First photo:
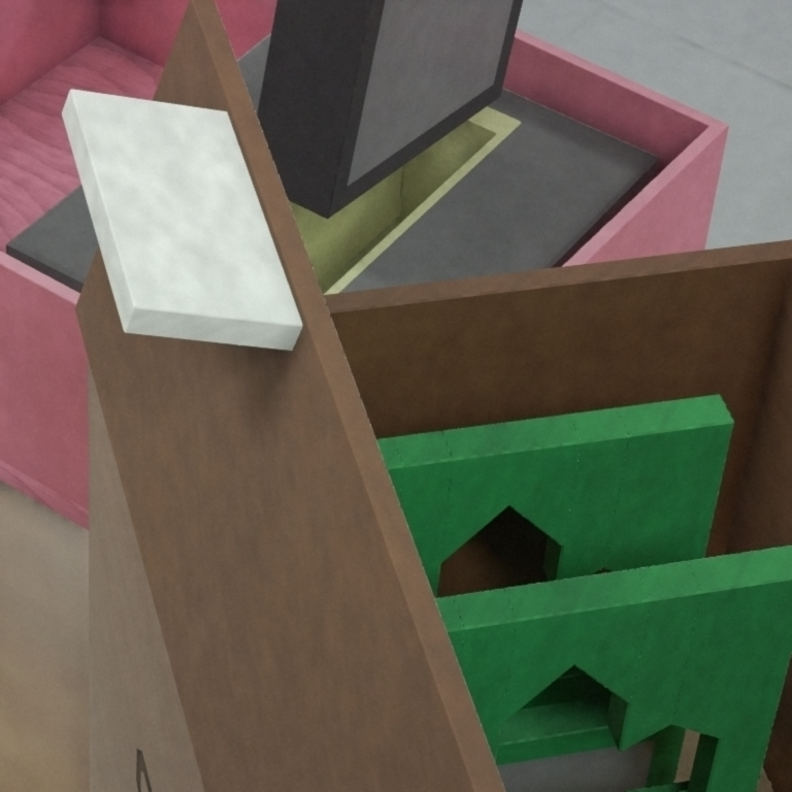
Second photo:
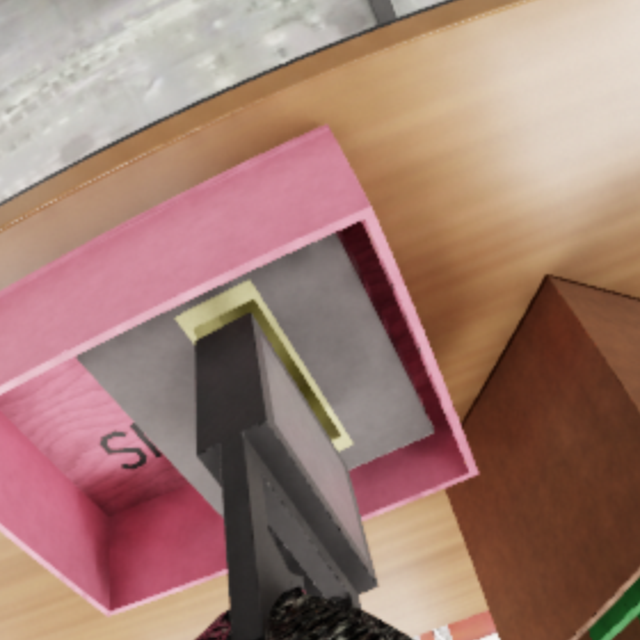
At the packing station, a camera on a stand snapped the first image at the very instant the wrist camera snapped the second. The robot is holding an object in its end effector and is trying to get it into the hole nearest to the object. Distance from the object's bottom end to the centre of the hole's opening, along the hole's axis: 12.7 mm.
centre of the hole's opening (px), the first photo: (360, 197)
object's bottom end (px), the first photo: (377, 137)
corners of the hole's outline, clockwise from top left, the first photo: (214, 265), (410, 94), (497, 133), (306, 310)
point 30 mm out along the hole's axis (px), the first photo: (371, 69)
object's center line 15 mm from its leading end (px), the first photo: (392, 67)
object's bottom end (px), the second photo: (276, 407)
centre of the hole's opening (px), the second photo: (272, 387)
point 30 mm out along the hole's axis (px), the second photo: (287, 457)
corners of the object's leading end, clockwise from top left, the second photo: (194, 340), (250, 311), (347, 466), (297, 489)
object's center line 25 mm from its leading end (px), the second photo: (284, 459)
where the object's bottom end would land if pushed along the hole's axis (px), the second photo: (270, 379)
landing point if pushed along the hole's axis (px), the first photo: (373, 190)
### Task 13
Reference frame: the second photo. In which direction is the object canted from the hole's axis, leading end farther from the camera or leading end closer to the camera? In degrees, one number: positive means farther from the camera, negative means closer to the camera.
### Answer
+9
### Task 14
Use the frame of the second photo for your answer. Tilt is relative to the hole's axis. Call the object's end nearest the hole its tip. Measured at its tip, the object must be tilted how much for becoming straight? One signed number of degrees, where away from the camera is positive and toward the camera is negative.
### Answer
-9°
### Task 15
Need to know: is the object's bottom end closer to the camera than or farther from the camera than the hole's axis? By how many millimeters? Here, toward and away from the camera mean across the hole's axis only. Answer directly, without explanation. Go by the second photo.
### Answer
3.3 mm closer
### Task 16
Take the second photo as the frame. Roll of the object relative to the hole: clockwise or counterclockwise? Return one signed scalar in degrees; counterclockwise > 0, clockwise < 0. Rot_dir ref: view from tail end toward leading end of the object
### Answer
+1
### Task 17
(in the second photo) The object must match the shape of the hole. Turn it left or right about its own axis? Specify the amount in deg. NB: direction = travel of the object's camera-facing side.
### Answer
1° right
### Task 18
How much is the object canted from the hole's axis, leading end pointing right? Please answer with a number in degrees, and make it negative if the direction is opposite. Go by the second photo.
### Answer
+1
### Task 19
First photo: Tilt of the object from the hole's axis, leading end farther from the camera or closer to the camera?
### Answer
closer
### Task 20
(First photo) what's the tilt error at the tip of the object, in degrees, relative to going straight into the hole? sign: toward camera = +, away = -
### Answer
+7°
